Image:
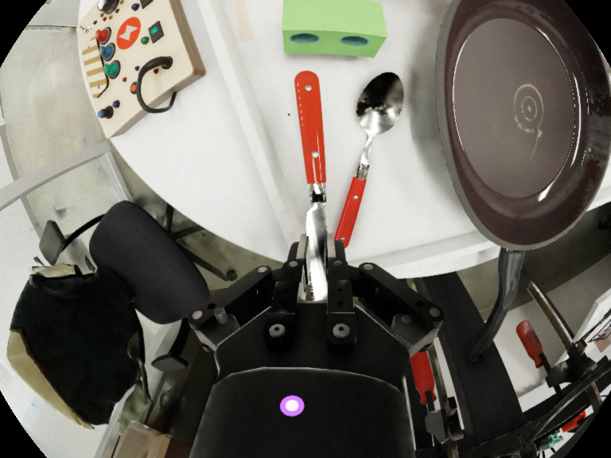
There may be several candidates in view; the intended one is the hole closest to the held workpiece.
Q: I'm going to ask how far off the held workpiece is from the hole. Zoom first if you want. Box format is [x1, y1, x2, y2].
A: [220, 10, 380, 170]
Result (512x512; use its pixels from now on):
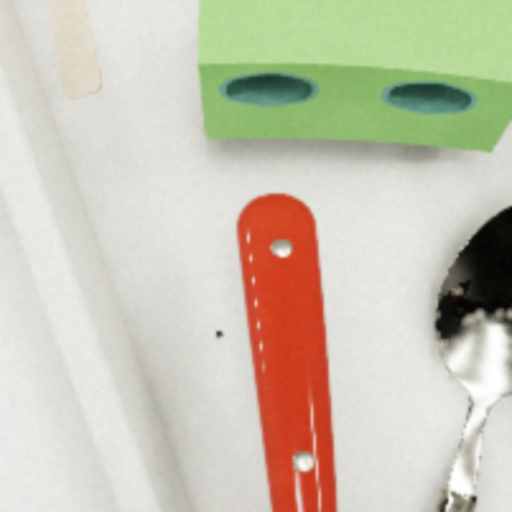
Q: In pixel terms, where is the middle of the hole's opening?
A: (269, 89)
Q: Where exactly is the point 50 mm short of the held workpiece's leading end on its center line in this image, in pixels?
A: (292, 390)
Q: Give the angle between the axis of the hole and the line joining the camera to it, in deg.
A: 55.1 degrees
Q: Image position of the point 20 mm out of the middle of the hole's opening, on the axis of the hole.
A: (270, 158)
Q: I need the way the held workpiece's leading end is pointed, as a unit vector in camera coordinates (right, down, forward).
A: [-0.09, -0.97, -0.21]
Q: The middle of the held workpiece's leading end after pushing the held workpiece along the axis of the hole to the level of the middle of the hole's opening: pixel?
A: (271, 116)
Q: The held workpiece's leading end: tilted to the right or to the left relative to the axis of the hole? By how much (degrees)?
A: Left, 4.5 degrees
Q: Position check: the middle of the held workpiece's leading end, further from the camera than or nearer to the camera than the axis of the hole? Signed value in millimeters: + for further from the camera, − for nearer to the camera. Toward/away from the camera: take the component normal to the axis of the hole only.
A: 12.3
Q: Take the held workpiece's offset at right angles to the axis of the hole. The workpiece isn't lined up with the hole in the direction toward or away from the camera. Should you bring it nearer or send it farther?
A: Nearer
